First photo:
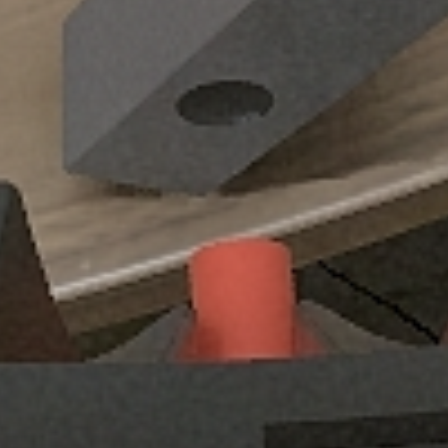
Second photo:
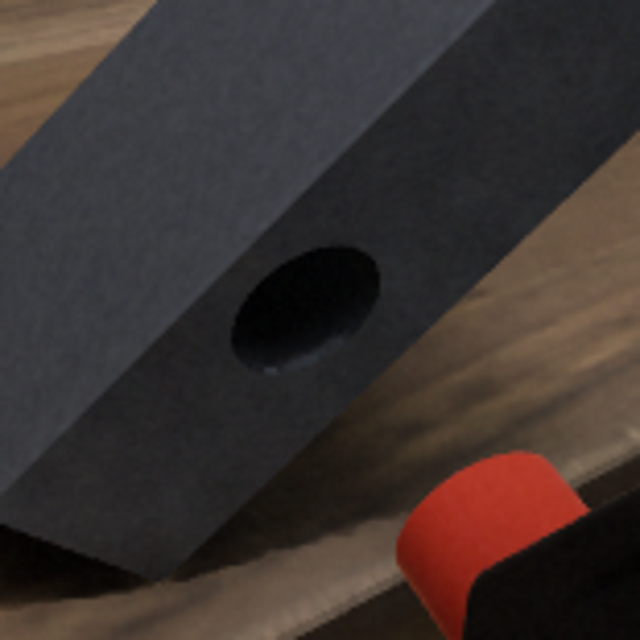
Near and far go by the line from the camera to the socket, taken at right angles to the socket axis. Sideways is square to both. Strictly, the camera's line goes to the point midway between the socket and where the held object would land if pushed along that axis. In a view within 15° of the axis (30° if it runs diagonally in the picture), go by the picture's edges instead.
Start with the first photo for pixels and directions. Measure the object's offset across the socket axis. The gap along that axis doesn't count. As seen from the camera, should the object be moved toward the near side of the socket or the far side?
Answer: far

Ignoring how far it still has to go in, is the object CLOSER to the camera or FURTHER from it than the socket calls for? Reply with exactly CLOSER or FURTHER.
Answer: CLOSER
